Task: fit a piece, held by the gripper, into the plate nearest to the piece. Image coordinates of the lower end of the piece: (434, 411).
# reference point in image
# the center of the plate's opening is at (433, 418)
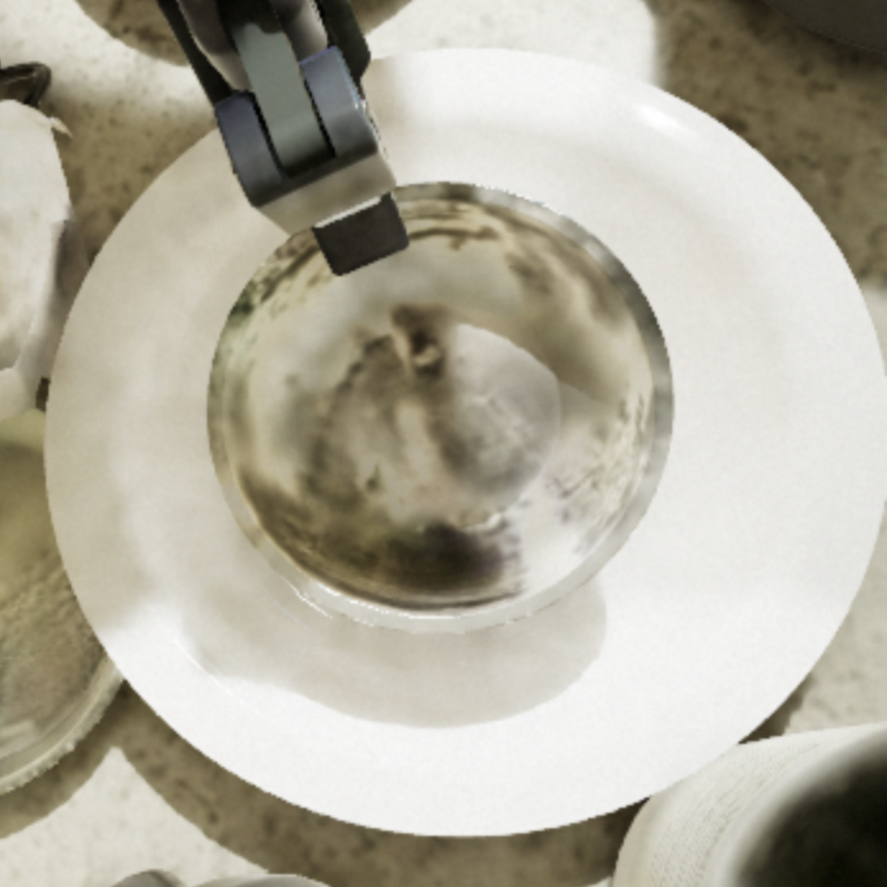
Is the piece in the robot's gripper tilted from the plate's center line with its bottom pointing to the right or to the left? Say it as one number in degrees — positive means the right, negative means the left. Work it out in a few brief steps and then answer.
Bottom at (434, 411)
30 mm back along its center line: (428, 409)
If it were straight, that would be at (432, 380)
The difference has a component of 5.2 px to the left
At about 4.03 px/mm, that's 5.2 / 4.03 = 1.3 mm
Its upper end leans asin(1.3 / 30) = 2° that way, so its bottom points to the right
So: 2
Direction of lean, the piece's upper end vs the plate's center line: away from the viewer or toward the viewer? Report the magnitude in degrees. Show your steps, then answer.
Bottom at (434, 411)
30 mm back along its center line: (428, 409)
If it were straight, that would be at (432, 380)
The difference has a component of 27.2 px toward the viewer
At about 3.74 px/mm, that's 27.2 / 3.74 = 7.3 mm
Its upper end leans asin(7.3 / 30) = 14° that way, so its bottom points away from the viewer
So: Toward, 14°
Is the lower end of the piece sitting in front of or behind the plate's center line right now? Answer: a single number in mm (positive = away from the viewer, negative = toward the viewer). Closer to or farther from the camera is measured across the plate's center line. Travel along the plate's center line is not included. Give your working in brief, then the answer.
Bottom at (434, 411), plate at (433, 418)
Gap along the axis ≈ 9.4 mm
Pushed straight in, it lands at (434, 420)
Its miss has a component of 2.7 px toward the viewer
Scale that way ≈ 3.39 px/mm
Offset = 2.7 / 3.39 = 0.8 mm
So: -0.8
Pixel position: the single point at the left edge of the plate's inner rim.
(92, 437)
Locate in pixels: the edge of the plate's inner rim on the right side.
(823, 395)
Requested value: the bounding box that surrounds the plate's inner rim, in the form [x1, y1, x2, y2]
[95, 95, 824, 774]
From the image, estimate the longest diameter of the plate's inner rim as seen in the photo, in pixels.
730 px
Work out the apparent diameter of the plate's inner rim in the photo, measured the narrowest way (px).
679 px
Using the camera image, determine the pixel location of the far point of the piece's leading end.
(426, 277)
